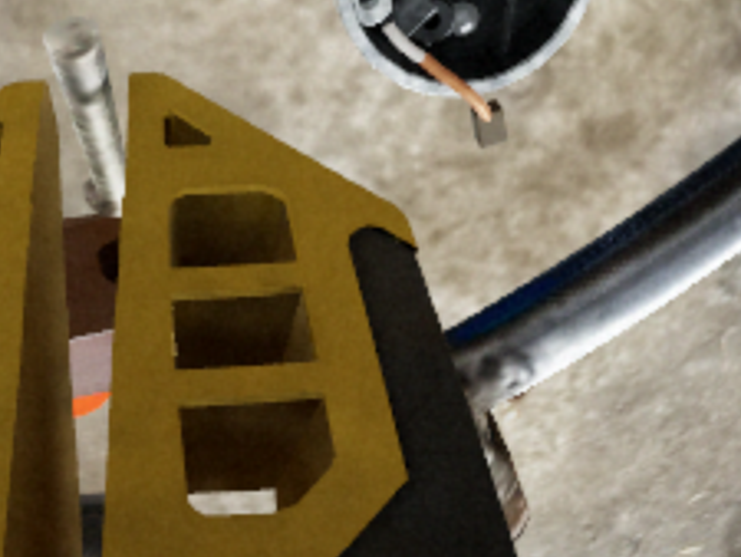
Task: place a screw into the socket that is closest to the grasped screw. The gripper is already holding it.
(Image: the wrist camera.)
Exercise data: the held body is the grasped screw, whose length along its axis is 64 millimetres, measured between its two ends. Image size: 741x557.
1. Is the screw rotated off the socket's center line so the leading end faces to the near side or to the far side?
far side
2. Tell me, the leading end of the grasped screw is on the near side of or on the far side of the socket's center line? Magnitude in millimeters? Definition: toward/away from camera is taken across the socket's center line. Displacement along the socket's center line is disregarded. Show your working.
Leading end at (115, 194), socket at (131, 260)
Gap along the axis ≈ 29.6 mm
Pushed straight in, it lands at (134, 269)
Its miss has a component of 10.3 px to the near side
Scale that way ≈ 4.92 px/mm
Offset = 10.3 / 4.92 = 2.1 mm
Answer: near side, 2.1 mm
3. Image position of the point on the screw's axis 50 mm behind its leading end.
(85, 86)
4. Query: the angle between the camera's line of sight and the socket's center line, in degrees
25°
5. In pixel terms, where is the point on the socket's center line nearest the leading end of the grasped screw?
(112, 183)
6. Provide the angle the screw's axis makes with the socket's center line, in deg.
15°
